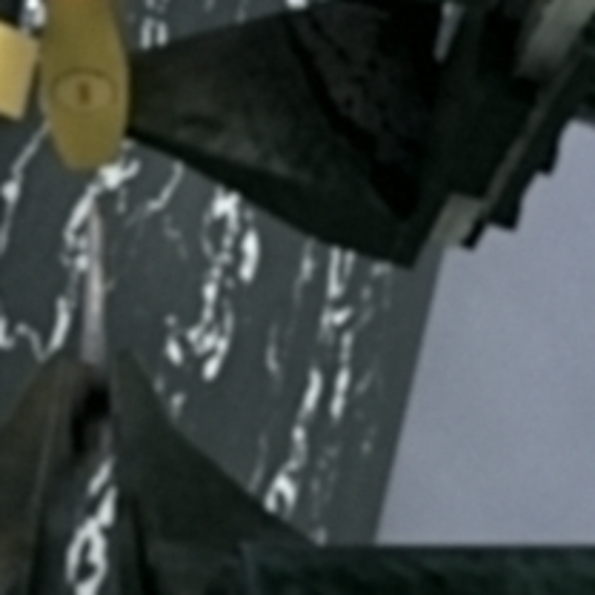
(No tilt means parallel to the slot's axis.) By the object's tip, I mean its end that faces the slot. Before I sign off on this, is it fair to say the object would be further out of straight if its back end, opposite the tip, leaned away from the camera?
Yes
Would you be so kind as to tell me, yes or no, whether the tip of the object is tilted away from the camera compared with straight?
No
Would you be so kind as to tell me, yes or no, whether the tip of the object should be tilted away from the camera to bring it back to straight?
Yes
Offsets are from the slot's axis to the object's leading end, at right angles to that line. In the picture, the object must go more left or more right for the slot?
More left
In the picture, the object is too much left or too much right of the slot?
Too much right
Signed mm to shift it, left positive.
3 mm
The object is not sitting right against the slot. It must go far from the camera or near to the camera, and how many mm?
Far from the camera, by 4 mm.
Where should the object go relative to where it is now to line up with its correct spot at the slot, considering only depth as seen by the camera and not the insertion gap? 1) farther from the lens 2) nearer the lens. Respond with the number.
1
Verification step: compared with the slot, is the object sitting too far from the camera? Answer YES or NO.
NO
